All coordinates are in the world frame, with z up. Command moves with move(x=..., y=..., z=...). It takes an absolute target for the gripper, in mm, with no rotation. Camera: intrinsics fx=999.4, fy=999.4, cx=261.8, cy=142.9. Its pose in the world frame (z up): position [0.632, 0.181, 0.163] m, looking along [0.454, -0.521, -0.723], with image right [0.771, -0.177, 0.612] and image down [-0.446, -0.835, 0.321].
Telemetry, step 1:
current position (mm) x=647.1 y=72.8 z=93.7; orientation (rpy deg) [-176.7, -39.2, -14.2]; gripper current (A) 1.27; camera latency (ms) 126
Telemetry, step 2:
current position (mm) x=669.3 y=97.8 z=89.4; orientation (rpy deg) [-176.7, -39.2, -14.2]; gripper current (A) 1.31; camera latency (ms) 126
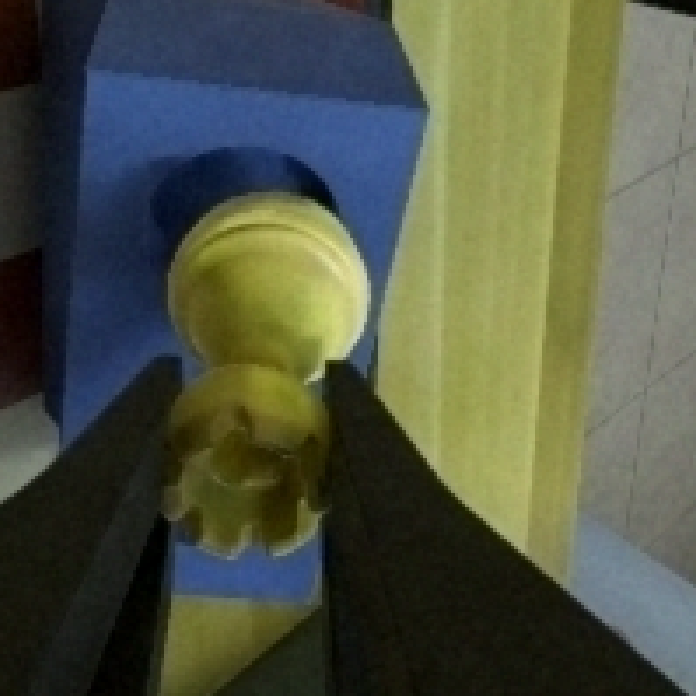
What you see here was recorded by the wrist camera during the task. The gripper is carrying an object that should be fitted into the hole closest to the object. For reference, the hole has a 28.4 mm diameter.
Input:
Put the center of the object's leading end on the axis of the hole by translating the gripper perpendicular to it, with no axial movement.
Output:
move(x=666.0, y=96.3, z=87.2)
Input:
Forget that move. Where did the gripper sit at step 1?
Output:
x=647.1 y=72.8 z=93.7
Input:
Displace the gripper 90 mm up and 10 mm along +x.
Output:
move(x=679.3, y=97.8, z=179.4)
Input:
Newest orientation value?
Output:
[-176.7, -39.2, -14.2]
